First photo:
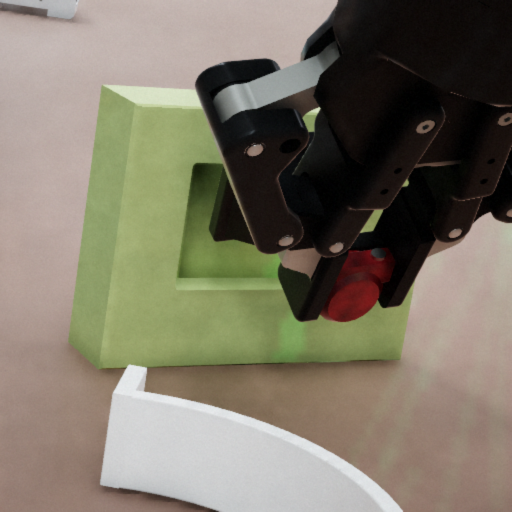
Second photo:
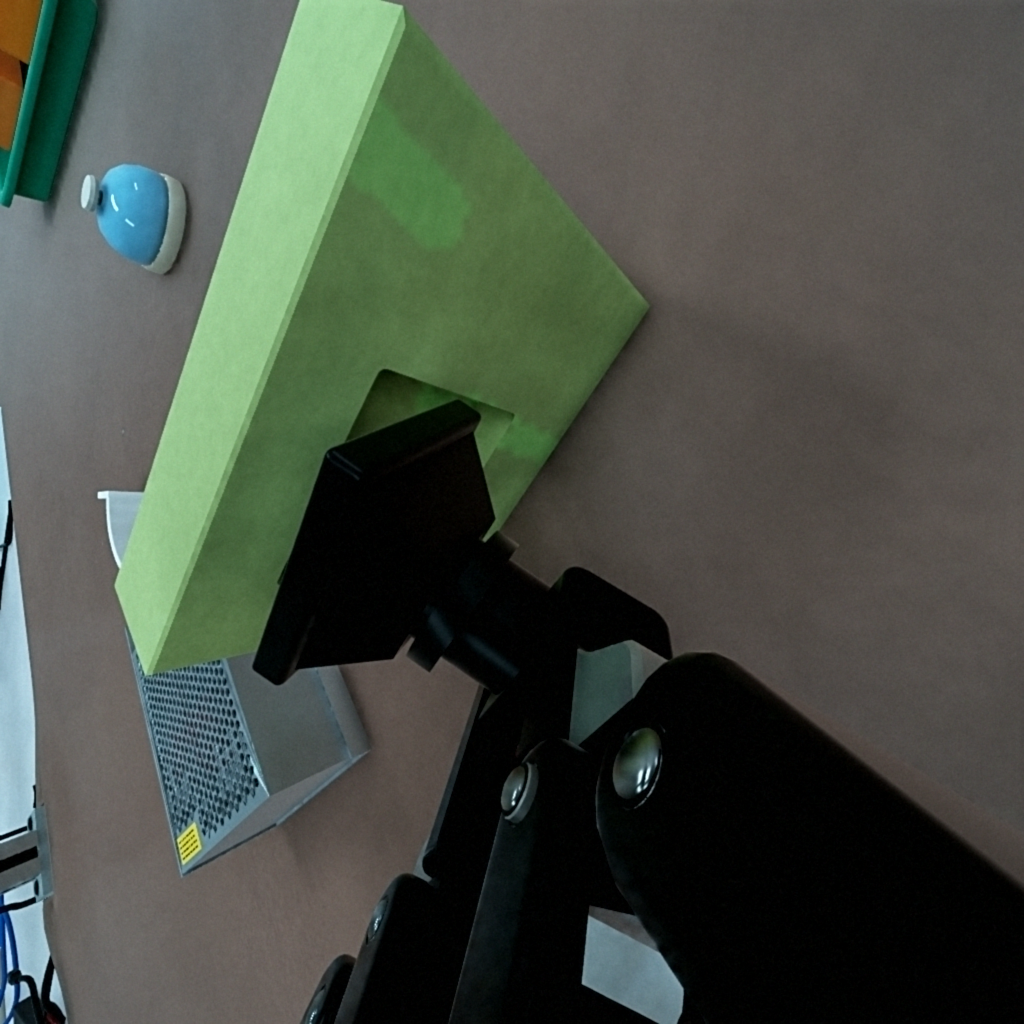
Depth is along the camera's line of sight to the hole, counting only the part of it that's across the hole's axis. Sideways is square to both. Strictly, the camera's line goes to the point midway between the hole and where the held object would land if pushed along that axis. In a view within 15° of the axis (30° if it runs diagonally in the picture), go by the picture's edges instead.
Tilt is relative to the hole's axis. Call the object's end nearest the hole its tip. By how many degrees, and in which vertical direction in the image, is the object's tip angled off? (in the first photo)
23° up
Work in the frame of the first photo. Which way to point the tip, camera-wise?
Away from the camera.
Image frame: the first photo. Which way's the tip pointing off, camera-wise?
Toward the camera.
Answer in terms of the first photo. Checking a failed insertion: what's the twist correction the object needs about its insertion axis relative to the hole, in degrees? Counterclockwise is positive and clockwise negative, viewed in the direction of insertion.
-10°
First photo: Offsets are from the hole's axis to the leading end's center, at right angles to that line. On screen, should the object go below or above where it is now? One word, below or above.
below
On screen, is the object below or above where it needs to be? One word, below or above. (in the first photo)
above
